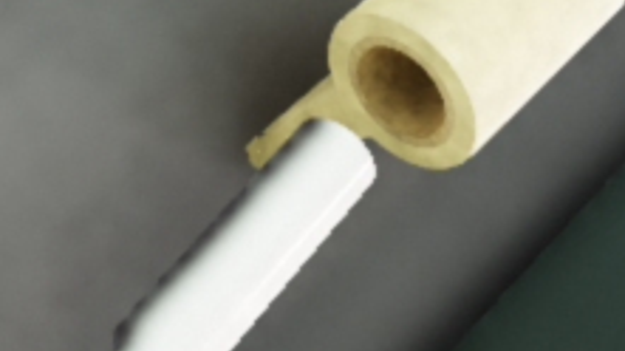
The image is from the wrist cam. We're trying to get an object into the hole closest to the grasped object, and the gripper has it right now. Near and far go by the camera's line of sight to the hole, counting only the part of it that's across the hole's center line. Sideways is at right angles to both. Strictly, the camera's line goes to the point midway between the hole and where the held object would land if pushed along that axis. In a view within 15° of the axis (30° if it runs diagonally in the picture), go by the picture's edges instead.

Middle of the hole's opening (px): [400, 92]
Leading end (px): [336, 152]
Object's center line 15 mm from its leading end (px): [256, 244]
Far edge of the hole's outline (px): [376, 114]
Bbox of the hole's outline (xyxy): [357, 46, 445, 138]
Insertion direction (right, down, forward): [0.57, -0.53, 0.62]
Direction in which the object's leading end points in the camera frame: [0.50, -0.60, 0.62]
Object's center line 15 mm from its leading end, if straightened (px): [246, 234]
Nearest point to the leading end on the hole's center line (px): [346, 142]
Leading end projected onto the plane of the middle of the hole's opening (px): [391, 103]
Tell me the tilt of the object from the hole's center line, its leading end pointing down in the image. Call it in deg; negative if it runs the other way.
-6
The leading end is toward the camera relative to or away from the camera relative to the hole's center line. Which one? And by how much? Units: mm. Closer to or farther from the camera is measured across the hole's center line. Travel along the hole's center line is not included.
2.7 mm away
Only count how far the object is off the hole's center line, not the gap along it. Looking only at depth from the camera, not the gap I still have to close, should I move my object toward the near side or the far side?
Toward the near side.
